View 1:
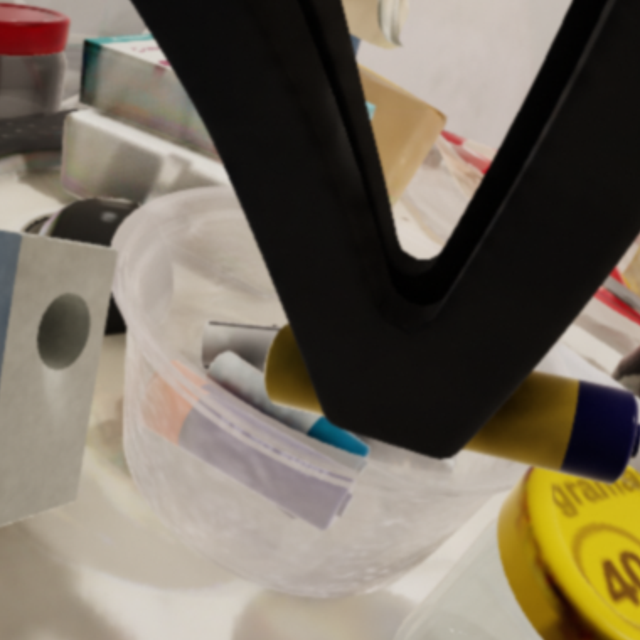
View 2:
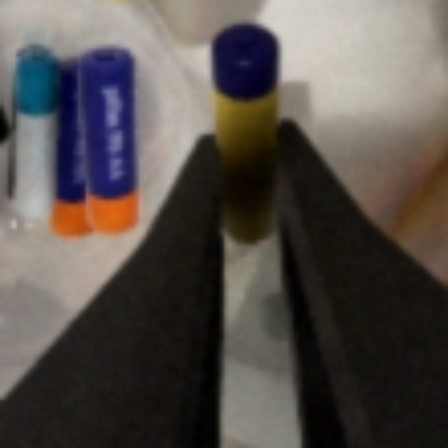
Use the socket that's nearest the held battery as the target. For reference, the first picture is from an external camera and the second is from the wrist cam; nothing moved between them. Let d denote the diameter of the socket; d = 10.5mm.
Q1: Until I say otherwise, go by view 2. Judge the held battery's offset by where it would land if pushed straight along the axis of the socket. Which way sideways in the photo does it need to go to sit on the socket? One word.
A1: right
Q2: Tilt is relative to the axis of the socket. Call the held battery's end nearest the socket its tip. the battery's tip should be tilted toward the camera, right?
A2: yes
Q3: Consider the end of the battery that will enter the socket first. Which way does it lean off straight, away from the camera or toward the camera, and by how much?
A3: Away from the camera, 3°
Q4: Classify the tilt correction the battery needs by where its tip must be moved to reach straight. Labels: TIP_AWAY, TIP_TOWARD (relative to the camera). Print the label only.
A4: TIP_TOWARD
